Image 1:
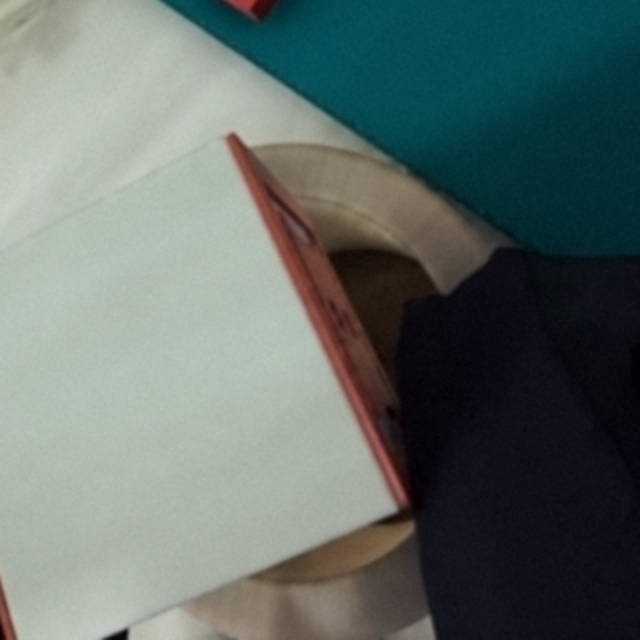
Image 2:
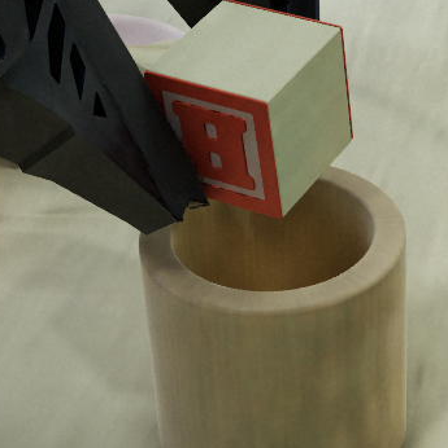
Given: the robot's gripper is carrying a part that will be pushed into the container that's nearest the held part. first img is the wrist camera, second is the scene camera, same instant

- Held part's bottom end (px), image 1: [231, 396]
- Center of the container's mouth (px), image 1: [272, 377]
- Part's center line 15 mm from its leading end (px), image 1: [186, 392]
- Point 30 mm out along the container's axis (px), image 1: [169, 373]
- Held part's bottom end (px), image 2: [260, 162]
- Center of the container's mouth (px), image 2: [272, 229]
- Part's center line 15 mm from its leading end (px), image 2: [252, 104]
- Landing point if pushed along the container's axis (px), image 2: [264, 226]
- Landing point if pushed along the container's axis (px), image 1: [280, 395]

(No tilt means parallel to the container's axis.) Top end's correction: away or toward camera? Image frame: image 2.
away

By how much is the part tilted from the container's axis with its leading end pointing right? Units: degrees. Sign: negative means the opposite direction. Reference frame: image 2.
4

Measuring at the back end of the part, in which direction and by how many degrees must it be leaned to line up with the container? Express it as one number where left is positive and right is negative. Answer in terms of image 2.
-4°

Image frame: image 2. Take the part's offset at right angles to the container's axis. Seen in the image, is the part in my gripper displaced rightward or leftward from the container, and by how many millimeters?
Leftward, 2 mm

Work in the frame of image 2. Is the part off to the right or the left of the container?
It's off to the left.

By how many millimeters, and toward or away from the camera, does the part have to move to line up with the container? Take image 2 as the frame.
1 mm toward the camera.

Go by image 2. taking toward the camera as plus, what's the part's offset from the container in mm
-1 mm
